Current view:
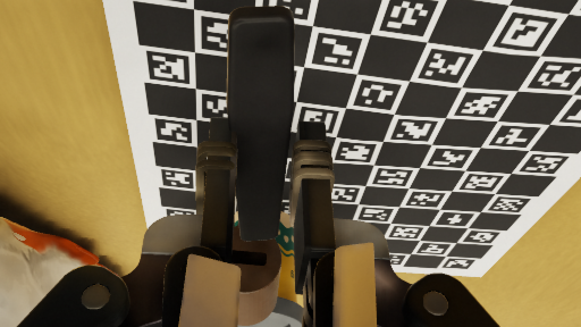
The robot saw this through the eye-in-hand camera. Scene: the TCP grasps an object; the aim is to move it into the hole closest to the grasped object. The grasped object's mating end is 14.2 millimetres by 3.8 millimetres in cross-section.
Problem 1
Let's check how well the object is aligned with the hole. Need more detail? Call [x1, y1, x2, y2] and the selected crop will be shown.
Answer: [170, 150, 310, 290]
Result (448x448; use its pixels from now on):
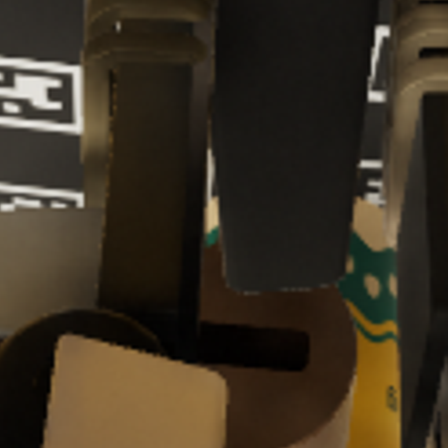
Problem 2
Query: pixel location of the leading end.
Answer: [286, 277]
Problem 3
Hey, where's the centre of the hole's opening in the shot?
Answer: [240, 345]
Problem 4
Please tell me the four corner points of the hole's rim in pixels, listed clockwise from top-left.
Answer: [175, 319], [311, 331], [307, 372], [169, 360]
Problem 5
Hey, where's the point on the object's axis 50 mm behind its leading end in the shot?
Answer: [291, 28]
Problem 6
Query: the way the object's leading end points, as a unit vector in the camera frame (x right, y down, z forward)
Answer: [-0.05, 0.52, 0.86]
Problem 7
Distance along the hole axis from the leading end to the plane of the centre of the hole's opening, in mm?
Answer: 17 mm
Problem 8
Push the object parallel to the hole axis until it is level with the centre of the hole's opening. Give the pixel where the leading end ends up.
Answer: [284, 341]
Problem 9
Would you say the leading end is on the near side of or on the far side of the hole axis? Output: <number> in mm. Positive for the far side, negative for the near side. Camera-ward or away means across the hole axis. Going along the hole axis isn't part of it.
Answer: 1
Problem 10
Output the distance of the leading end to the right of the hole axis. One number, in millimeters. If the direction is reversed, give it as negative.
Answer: 5
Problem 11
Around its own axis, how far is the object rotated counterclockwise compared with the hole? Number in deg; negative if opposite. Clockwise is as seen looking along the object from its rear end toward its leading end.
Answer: 12
